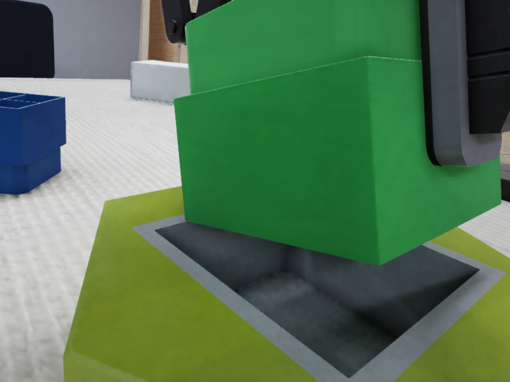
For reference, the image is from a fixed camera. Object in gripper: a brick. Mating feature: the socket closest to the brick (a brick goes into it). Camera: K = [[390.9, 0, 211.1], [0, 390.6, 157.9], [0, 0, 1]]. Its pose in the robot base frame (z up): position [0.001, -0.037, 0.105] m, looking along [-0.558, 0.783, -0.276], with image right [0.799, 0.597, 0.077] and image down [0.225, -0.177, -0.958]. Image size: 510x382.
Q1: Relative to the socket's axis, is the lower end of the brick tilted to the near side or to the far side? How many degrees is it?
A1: Near side, 9°
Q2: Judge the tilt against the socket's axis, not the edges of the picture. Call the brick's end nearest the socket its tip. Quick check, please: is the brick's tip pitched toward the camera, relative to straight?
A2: Yes
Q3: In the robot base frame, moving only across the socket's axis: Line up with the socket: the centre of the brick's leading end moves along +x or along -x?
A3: -x
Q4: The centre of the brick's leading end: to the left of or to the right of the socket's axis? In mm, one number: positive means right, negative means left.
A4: 4.5
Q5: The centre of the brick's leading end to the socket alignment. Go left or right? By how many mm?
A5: Left, 4.5 mm
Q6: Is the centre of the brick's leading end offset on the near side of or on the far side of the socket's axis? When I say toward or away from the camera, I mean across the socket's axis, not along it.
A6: Far side
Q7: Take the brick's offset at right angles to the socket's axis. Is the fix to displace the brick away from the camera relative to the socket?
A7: No
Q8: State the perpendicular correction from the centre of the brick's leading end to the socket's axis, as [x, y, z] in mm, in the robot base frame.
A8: [-2.7, -6.7, 0.0]
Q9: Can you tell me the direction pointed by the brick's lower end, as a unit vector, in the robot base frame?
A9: [0.25, -0.07, -0.96]
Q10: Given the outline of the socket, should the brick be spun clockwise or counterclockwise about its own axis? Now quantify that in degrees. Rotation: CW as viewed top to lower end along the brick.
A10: Counterclockwise, 1°
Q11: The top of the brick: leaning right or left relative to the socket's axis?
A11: Left
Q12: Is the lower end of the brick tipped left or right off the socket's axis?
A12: Right
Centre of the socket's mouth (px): [311, 249]
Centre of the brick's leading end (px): [334, 212]
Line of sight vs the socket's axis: 63°
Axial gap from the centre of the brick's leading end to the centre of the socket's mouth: 10.2 mm
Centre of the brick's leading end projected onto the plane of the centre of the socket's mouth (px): [329, 244]
